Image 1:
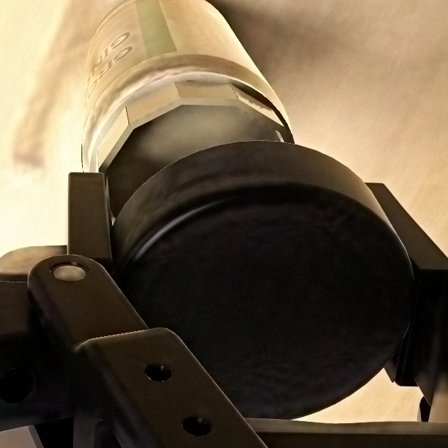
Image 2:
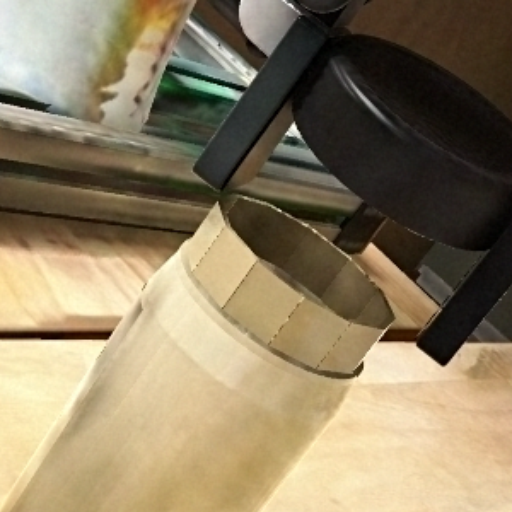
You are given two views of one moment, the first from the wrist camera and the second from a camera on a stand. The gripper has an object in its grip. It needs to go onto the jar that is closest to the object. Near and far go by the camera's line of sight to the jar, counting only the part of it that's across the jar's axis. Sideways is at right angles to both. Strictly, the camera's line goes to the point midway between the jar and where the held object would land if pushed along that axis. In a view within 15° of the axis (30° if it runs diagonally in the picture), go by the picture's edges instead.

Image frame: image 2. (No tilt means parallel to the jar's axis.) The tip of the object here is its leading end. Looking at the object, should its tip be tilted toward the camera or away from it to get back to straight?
toward

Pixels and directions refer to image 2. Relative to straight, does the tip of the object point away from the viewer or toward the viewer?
away

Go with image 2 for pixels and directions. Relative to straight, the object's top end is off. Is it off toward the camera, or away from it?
toward

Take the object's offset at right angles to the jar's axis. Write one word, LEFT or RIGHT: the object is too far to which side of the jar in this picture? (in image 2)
RIGHT

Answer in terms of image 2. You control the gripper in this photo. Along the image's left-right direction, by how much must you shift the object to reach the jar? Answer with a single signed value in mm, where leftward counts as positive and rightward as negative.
+3.9 mm

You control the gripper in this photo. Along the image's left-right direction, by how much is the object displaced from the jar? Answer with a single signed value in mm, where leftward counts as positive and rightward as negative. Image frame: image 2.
-3.9 mm

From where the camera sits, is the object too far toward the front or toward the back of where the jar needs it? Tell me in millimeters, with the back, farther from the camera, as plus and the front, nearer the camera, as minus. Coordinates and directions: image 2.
-0.8 mm
